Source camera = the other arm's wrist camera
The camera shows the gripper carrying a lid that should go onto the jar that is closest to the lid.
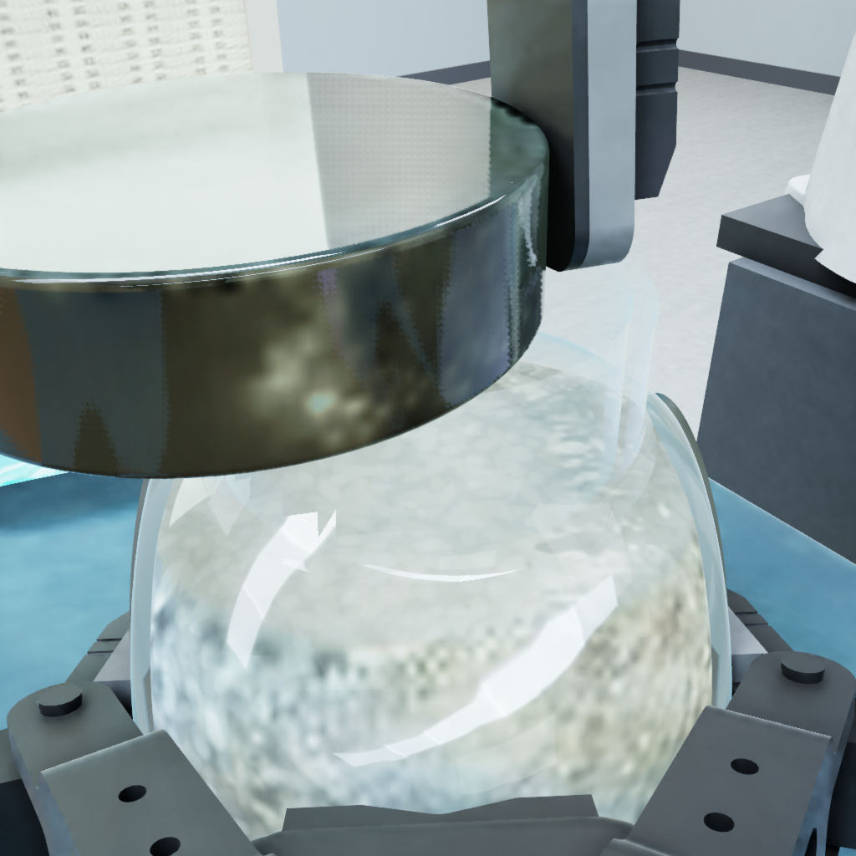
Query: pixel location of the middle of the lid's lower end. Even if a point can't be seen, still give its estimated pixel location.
(244, 302)
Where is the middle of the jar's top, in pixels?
(414, 287)
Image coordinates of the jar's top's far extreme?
(392, 207)
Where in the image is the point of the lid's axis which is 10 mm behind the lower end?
(230, 214)
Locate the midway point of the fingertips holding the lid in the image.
(244, 290)
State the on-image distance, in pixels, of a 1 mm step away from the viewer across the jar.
3.4
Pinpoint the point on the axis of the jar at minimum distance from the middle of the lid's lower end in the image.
(412, 252)
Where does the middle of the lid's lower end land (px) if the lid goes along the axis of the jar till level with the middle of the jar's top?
(250, 341)
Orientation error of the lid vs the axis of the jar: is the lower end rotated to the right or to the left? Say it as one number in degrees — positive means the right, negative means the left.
1
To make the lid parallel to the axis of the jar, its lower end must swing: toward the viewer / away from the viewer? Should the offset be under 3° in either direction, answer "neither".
neither
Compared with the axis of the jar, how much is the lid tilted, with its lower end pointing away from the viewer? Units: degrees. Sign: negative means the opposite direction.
1
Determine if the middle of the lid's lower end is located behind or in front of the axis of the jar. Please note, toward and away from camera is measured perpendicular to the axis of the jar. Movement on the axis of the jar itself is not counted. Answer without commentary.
in front
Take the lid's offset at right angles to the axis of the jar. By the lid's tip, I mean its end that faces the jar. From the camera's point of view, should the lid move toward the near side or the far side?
Toward the far side.
